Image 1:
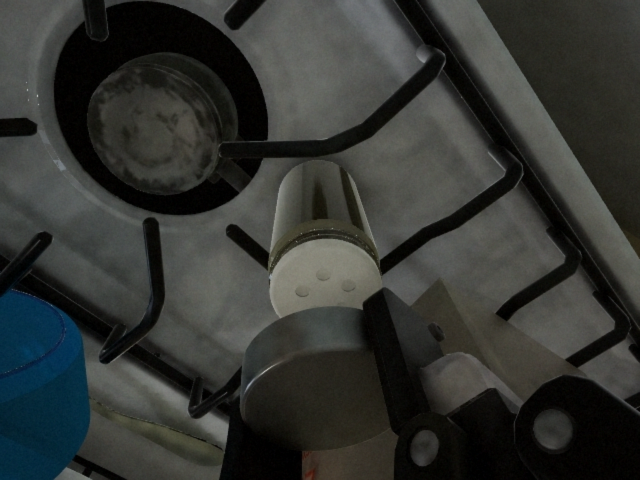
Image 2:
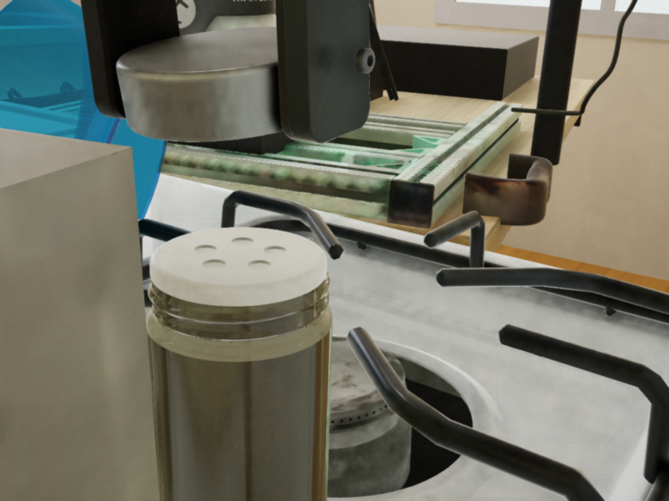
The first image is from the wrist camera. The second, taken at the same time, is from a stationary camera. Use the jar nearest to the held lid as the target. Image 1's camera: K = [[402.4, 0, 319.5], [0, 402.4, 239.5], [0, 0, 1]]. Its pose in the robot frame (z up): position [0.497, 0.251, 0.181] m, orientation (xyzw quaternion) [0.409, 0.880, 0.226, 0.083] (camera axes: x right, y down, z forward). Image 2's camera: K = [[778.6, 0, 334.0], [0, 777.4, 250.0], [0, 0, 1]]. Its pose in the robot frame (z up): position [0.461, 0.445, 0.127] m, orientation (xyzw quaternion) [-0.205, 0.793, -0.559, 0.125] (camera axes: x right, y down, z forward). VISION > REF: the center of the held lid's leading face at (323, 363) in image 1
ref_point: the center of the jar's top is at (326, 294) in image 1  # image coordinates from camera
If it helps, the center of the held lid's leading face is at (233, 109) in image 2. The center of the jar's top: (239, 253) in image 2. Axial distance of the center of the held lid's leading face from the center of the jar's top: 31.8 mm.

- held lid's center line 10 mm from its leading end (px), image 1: (328, 395)
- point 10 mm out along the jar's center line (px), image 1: (327, 312)
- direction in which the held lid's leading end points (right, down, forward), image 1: [-0.11, -0.57, 0.81]
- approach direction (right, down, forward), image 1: [-0.04, -0.47, 0.88]
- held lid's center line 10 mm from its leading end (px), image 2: (227, 62)
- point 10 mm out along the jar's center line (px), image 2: (238, 210)
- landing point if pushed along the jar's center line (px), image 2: (235, 249)
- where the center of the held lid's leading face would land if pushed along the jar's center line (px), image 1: (319, 295)

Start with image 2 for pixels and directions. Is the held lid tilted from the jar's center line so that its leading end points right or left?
right

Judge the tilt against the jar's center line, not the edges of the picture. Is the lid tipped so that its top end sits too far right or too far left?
left

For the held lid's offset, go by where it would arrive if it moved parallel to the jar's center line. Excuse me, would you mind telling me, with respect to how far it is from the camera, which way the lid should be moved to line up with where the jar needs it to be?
Nearer the camera

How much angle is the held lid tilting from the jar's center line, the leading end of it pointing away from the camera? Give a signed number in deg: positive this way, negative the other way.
5

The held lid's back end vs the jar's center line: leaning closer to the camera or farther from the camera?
closer

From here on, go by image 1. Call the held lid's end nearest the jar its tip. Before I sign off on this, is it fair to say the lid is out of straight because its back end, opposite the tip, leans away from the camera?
Yes

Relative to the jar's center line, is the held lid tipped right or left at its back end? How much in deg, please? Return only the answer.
4 degrees right
